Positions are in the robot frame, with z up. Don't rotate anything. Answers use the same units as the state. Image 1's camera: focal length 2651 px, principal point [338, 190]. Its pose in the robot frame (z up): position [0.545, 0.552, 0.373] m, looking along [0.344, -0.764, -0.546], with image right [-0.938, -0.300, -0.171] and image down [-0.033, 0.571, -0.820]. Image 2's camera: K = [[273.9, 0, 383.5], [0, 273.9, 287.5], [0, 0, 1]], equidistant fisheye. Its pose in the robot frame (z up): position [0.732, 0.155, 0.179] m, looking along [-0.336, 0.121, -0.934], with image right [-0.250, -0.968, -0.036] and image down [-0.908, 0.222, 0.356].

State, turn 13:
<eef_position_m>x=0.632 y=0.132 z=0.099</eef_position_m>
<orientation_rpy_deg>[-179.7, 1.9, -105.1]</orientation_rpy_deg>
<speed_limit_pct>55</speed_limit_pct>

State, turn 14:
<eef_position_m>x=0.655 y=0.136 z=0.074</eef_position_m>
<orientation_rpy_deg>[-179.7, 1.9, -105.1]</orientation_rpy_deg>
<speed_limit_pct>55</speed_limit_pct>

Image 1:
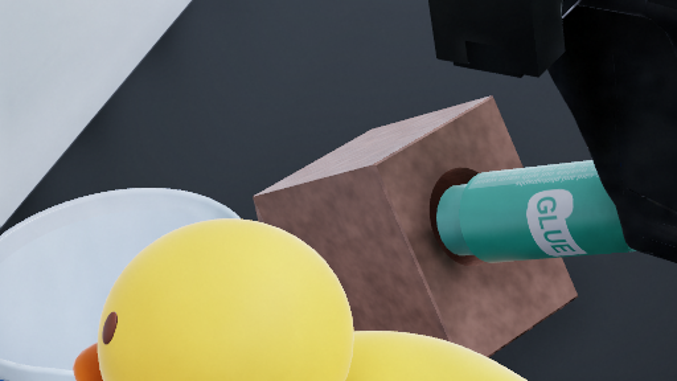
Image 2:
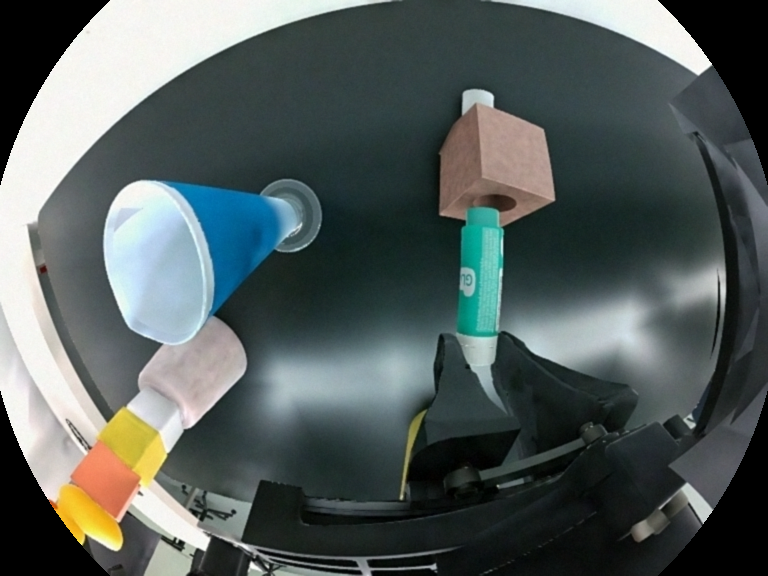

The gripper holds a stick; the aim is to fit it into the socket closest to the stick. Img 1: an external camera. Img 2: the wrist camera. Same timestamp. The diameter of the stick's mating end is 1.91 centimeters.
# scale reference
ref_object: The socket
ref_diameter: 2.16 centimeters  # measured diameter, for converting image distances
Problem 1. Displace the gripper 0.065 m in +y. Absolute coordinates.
x=0.655 y=0.201 z=0.074
